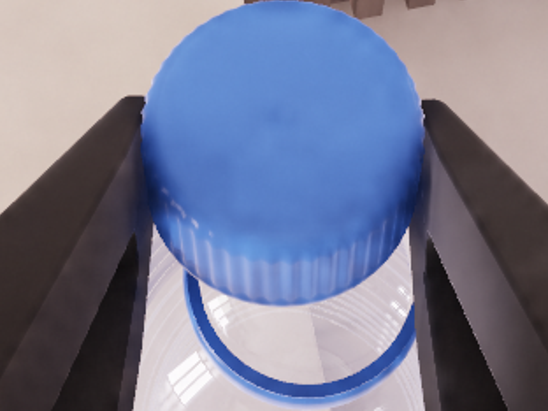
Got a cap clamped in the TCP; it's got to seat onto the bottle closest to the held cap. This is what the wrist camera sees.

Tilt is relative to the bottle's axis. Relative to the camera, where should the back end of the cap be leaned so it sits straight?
Toward the camera
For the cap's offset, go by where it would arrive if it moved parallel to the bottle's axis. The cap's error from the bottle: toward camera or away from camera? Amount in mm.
Away from camera, 6 mm.
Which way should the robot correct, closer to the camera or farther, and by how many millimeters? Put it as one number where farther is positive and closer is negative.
-6 mm
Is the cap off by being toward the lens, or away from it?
Away from the lens, 6 mm.
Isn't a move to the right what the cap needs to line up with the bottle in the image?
Yes
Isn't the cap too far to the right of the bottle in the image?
No
